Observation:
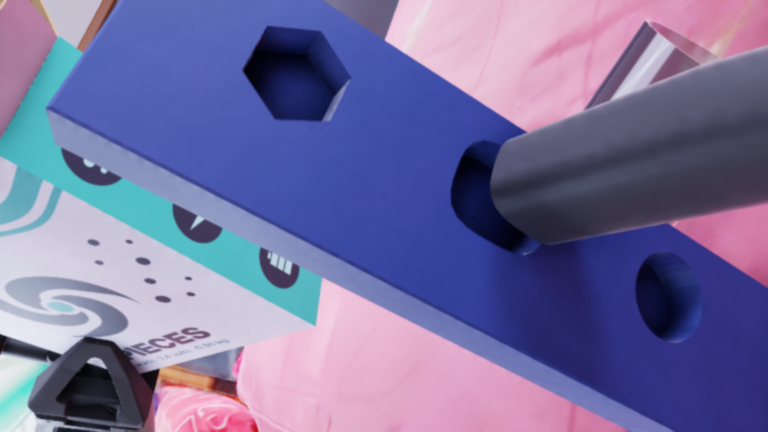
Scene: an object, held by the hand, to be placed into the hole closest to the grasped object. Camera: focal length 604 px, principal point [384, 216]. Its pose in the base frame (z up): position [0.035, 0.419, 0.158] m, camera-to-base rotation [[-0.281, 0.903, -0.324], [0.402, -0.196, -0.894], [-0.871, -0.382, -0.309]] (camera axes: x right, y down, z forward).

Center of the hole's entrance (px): [504, 196]
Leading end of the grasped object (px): [529, 193]
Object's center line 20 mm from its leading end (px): [602, 171]
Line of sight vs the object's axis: 48°
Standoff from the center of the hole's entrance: 3.6 mm
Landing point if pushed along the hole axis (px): [520, 196]
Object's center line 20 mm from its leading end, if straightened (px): [590, 170]

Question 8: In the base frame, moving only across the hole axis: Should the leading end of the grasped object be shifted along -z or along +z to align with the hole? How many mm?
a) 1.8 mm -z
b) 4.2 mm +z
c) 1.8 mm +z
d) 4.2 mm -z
b

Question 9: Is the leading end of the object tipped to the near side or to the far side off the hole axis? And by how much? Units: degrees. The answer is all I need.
8° to the near side

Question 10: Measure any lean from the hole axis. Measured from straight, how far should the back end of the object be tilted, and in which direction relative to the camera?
8°, toward the camera

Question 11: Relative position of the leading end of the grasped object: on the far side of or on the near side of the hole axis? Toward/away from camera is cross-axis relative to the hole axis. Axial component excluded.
Far side

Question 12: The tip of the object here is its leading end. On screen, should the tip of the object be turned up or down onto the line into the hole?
down

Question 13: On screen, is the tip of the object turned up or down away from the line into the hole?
up

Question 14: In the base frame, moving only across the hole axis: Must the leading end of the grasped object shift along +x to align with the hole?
Yes

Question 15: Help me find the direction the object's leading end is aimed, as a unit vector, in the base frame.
[0.05, -0.99, 0.15]
